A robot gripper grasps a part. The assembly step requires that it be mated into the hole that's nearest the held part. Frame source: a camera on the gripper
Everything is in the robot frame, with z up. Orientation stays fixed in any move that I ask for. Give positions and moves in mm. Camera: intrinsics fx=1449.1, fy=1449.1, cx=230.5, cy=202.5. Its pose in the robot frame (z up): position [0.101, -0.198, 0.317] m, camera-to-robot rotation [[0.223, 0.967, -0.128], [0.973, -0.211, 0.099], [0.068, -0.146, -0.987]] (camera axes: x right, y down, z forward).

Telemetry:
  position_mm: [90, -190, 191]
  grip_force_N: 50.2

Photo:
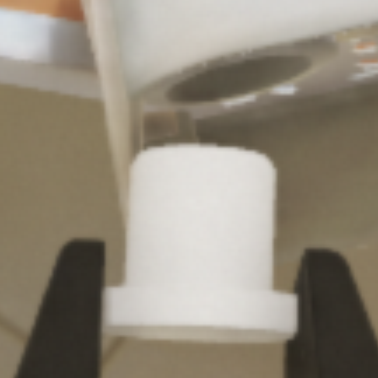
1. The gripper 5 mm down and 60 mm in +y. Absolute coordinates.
[90, -130, 186]
